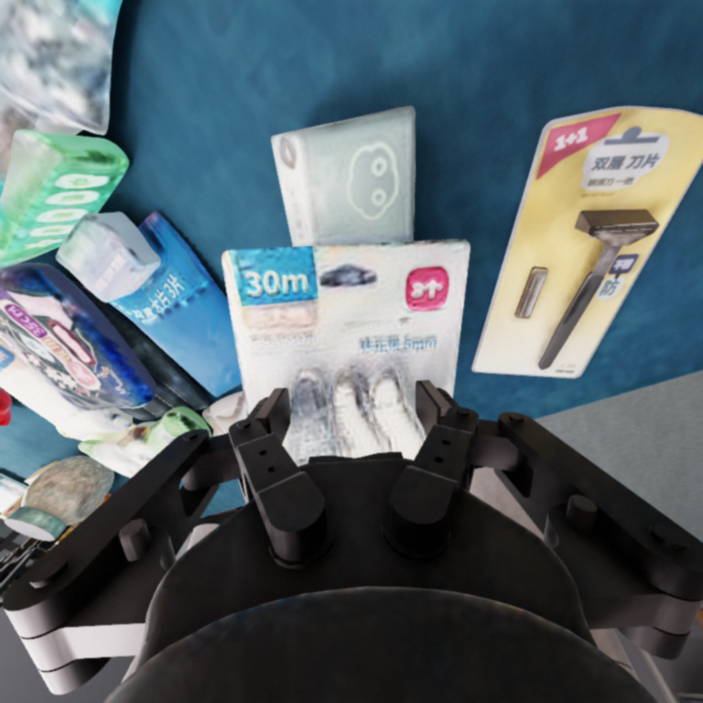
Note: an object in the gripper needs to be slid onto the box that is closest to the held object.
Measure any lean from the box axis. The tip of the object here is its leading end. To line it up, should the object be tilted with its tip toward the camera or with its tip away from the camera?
Tilt it 18.5° with its tip toward the camera.
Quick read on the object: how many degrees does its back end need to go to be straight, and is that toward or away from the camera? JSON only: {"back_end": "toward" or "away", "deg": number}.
{"back_end": "away", "deg": 18.5}
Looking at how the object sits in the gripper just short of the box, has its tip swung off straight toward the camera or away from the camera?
Its tip has swung 18.5° away from the camera.
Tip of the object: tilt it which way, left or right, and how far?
5.7° to the right
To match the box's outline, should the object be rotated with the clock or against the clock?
against
